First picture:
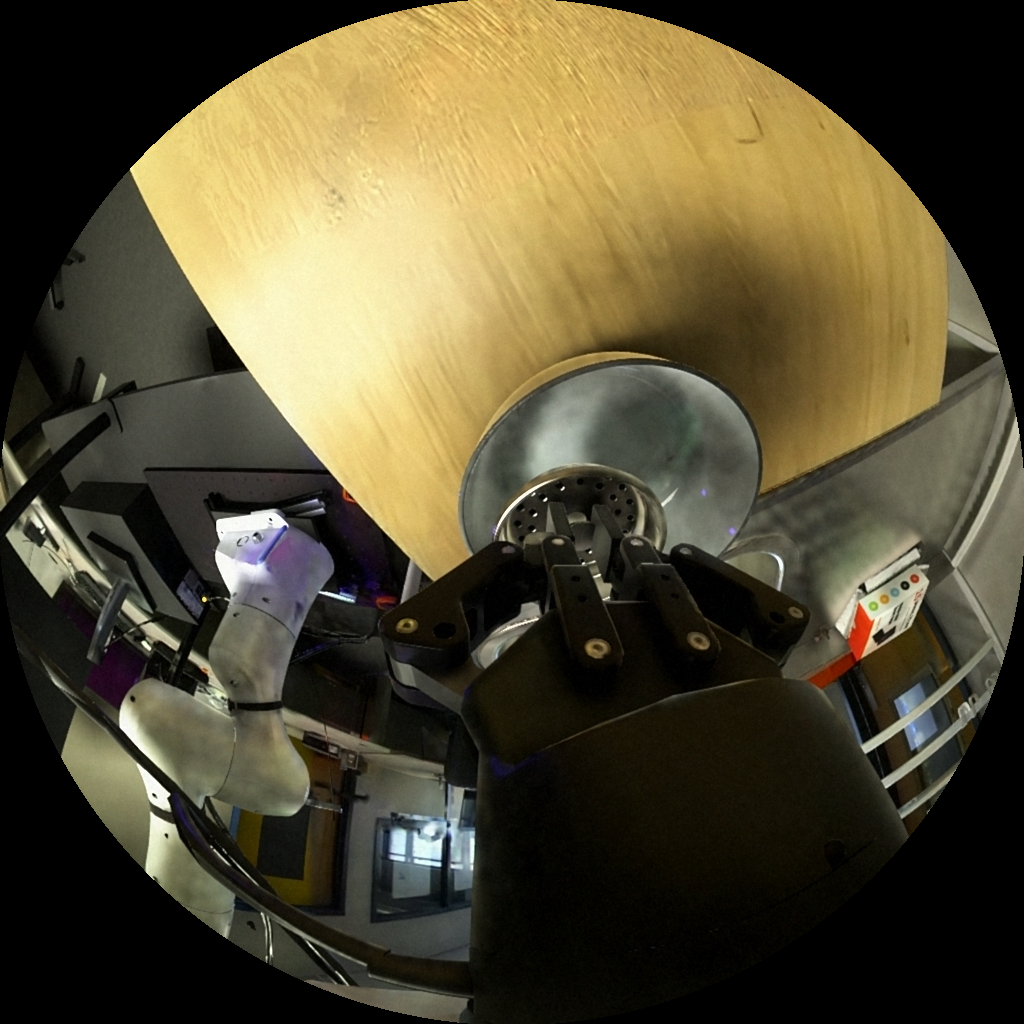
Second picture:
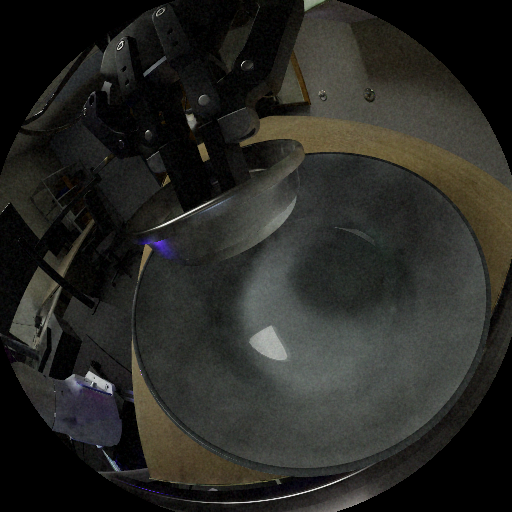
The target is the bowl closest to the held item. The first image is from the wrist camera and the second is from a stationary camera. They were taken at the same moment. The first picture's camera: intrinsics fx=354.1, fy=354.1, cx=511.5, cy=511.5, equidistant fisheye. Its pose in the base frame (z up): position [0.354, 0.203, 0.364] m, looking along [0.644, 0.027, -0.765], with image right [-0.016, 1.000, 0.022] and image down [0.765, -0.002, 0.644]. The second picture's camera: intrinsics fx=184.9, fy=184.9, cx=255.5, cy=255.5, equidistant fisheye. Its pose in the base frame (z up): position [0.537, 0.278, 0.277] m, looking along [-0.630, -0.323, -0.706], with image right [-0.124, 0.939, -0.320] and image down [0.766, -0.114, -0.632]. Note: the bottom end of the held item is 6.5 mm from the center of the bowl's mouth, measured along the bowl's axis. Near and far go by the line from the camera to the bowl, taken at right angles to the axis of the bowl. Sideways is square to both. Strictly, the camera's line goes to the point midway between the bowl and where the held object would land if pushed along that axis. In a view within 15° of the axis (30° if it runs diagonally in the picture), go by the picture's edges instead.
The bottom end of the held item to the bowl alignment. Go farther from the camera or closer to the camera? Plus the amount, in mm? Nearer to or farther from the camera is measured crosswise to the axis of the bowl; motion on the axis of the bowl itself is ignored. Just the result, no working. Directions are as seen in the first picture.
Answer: Farther, 17.4 mm

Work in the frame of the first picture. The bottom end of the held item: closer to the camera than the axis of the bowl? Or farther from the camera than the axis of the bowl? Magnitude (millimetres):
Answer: Closer, 17.4 mm

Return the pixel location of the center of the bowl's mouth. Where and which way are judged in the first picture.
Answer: x=624, y=519

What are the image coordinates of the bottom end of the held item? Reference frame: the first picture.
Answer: x=574, y=519

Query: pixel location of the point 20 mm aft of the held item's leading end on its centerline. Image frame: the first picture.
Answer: x=580, y=545

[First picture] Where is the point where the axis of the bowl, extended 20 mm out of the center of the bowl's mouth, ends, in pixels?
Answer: x=633, y=546

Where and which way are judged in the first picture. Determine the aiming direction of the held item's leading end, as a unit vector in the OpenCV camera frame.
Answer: [0.00, -0.57, 0.82]

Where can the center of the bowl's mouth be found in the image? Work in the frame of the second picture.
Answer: x=292, y=224

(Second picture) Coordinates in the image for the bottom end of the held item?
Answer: x=227, y=216

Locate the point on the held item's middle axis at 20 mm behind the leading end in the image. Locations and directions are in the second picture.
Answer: x=209, y=179

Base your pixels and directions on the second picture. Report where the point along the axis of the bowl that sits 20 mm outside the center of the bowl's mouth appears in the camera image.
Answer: x=281, y=184

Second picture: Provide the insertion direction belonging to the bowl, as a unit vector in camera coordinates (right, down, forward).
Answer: [0.32, 0.63, 0.71]

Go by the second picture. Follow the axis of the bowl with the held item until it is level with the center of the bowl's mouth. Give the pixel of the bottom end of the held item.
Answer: x=233, y=226

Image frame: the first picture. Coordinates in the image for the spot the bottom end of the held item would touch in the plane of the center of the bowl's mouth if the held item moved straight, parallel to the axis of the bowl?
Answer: x=572, y=511
